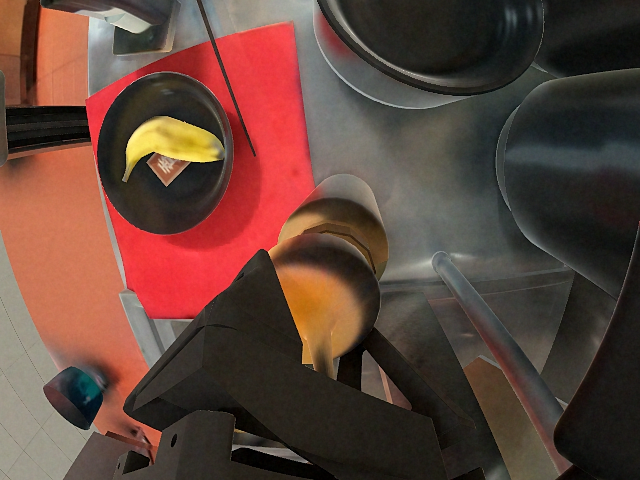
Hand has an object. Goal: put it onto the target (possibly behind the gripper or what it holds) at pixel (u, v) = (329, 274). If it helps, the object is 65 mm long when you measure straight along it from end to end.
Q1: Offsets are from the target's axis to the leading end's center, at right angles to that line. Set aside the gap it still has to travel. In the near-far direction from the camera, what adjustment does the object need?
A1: Move it farther from the camera.
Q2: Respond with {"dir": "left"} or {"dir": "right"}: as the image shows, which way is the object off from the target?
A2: {"dir": "left"}
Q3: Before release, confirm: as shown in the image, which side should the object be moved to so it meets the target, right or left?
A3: Right
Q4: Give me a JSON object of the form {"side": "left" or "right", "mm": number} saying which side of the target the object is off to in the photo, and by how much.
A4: {"side": "left", "mm": 8.3}
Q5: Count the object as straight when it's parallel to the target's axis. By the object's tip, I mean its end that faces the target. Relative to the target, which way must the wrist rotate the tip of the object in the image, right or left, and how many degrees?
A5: Right, 12 degrees
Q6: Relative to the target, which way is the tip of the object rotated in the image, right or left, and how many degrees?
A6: Left, 12 degrees
